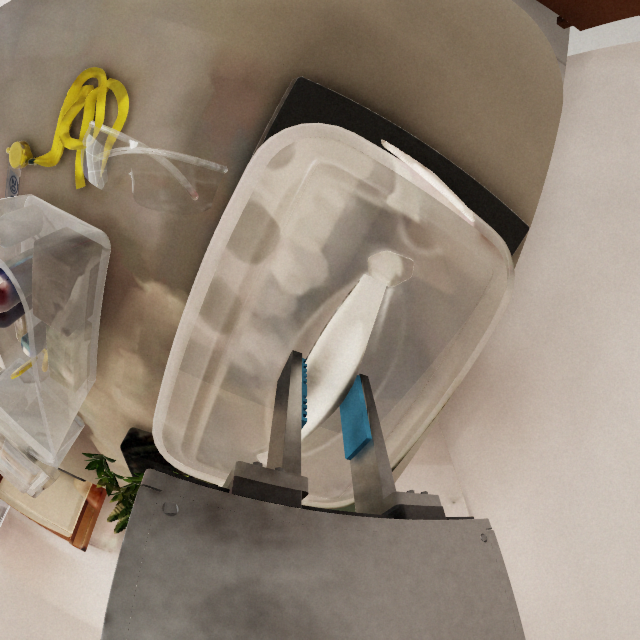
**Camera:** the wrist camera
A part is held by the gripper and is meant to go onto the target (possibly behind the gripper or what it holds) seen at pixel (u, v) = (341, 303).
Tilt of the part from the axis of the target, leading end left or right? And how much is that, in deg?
Left, 8.6°
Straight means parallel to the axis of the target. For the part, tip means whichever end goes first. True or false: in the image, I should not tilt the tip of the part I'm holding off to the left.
True
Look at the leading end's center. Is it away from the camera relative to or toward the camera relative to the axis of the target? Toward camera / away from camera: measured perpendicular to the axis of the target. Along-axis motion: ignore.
Away
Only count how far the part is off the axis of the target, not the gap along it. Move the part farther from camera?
No
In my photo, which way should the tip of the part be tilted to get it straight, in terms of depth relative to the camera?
Toward the camera
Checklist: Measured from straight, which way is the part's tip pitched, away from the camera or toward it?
The tip is pitched 7.3° away from the camera.
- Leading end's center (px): [328, 367]
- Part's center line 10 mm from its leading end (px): [330, 375]
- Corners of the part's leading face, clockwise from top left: [281, 98], [526, 258], [352, 508], [145, 452]
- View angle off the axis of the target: 26.2°
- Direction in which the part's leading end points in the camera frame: [-0.13, -0.36, 0.93]
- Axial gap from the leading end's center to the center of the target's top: 61.2 mm
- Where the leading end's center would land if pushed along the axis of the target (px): [327, 319]
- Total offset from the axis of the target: 18.2 mm
